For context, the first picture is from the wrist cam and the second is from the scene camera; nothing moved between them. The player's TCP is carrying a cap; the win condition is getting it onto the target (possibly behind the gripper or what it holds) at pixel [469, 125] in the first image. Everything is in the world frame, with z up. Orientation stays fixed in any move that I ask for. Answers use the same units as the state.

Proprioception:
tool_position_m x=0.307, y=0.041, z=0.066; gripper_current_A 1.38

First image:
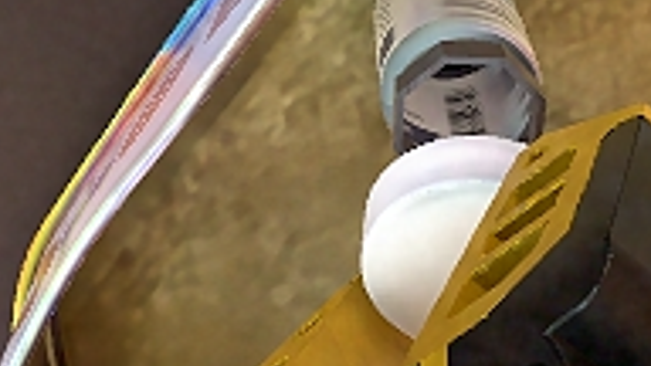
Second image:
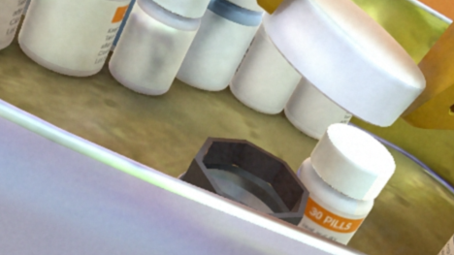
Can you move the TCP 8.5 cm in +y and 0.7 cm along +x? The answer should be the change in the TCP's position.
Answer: x=0.007, y=0.085, z=0.000
